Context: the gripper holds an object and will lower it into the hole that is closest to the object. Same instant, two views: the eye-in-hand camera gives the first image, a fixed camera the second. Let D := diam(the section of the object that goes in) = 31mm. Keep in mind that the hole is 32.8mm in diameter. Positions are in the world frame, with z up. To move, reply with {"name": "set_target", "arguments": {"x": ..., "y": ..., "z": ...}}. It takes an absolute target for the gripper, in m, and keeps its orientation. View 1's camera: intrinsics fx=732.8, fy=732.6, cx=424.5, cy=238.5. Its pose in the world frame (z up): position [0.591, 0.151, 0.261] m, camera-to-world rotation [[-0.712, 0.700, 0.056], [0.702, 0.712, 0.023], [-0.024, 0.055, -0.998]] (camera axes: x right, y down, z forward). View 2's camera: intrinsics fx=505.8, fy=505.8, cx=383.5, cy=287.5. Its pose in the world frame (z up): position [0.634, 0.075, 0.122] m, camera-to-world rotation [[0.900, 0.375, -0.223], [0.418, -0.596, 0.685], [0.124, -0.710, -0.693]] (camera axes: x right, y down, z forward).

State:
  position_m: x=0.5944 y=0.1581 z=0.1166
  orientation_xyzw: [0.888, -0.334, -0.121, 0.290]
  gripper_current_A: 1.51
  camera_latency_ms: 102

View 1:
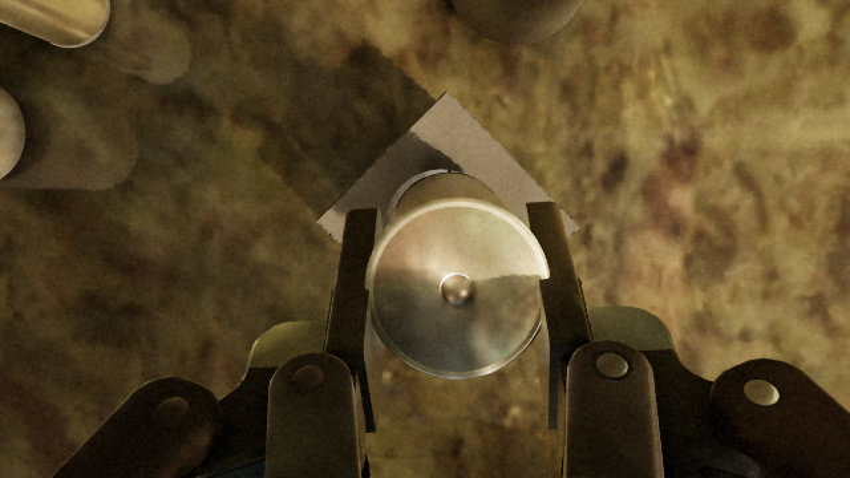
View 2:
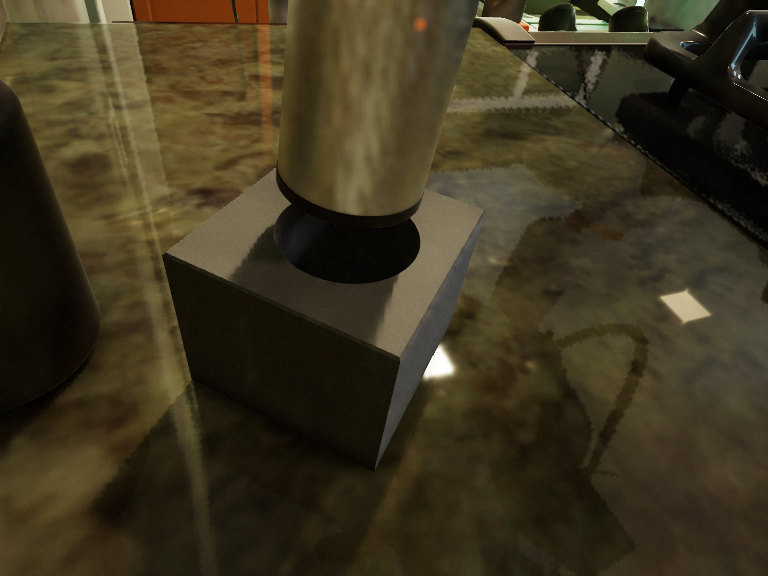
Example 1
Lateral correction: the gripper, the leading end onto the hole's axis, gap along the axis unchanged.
{"name": "set_target", "arguments": {"x": 0.5958, "y": 0.1565, "z": 0.1166}}
